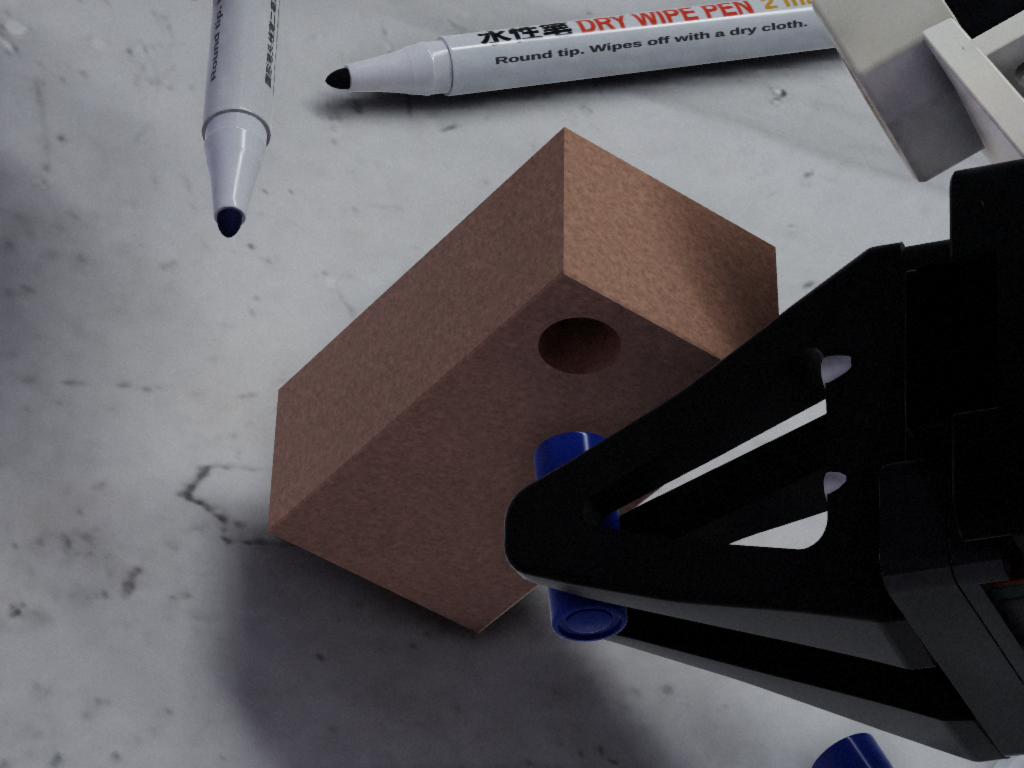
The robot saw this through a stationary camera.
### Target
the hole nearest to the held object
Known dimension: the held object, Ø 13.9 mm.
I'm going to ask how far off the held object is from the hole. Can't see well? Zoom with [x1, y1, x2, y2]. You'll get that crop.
[350, 190, 830, 670]
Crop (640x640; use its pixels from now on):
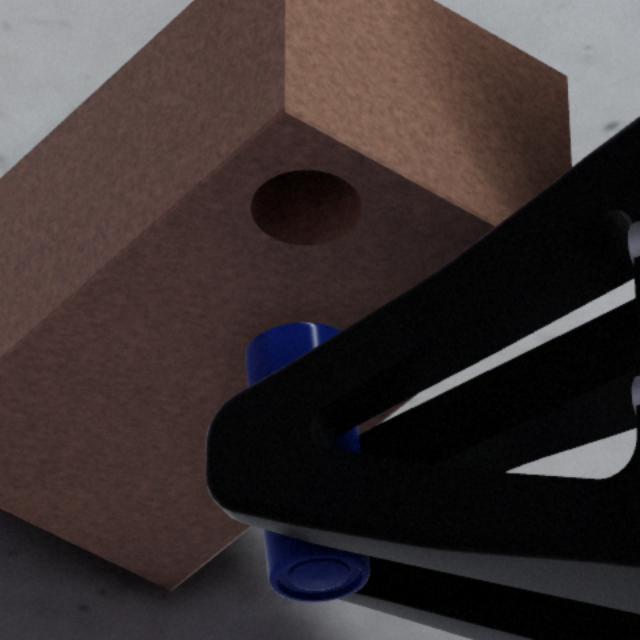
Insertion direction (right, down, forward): [0.01, -0.74, 0.67]
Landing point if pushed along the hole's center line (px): (298, 262)
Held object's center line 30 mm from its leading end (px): (316, 551)
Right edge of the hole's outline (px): (362, 208)
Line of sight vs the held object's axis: 58°
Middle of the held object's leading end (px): (298, 350)
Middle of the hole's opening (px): (306, 208)
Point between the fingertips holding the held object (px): (266, 496)

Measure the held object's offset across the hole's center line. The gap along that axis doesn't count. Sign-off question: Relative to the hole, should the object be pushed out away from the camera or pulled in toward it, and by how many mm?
In toward the camera, 10.5 mm

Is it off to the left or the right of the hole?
left

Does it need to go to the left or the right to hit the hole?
right

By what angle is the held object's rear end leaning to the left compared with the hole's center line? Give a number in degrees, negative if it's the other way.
-5

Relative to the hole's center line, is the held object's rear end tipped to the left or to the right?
Right
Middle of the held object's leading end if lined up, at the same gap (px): (306, 296)
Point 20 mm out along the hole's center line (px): (306, 323)

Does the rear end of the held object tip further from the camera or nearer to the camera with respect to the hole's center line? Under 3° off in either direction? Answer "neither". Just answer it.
Further

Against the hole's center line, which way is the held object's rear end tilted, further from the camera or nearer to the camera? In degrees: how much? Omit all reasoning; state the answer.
Further, 9°
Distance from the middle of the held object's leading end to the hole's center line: 10.6 mm
